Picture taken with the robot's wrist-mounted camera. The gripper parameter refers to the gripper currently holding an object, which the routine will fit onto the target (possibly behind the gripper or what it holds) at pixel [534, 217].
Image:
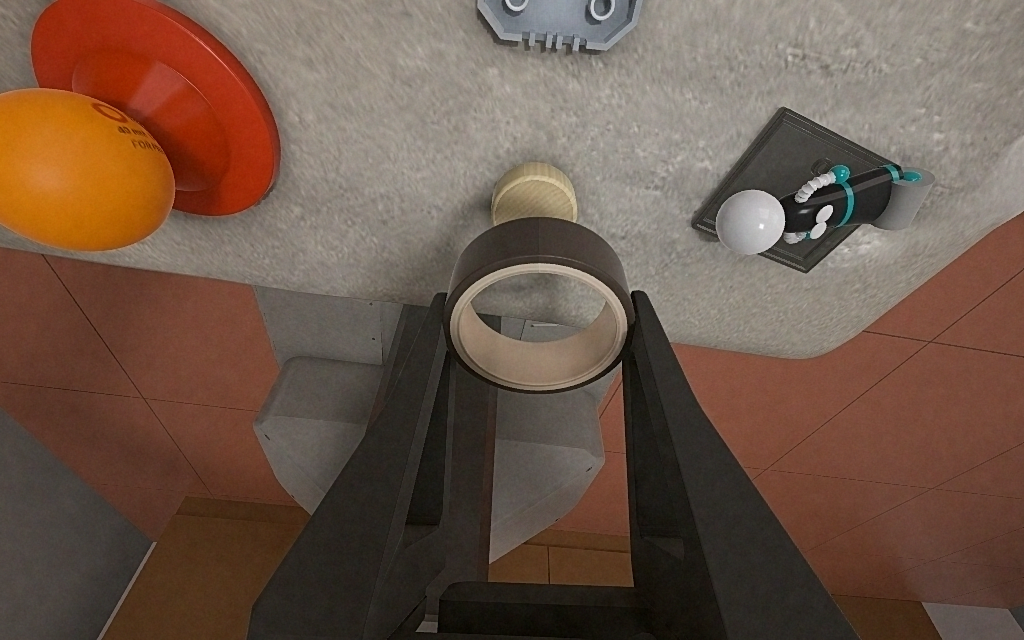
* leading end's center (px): (537, 293)
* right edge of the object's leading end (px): (625, 291)
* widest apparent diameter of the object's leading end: 174 px
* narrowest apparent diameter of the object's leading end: 136 px
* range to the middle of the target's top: 16.4 cm
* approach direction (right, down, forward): [0.02, -0.70, 0.72]
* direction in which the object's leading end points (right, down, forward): [0.04, -0.68, 0.73]
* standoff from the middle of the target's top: 48.7 mm
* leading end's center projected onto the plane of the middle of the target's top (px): (534, 206)
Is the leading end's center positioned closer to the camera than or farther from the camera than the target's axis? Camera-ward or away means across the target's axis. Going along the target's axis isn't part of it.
closer
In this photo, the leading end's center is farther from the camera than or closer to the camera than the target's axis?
closer
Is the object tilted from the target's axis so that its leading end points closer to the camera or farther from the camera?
farther
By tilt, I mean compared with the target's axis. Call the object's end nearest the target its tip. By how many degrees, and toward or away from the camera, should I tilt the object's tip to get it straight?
1.6 degrees, toward the camera.
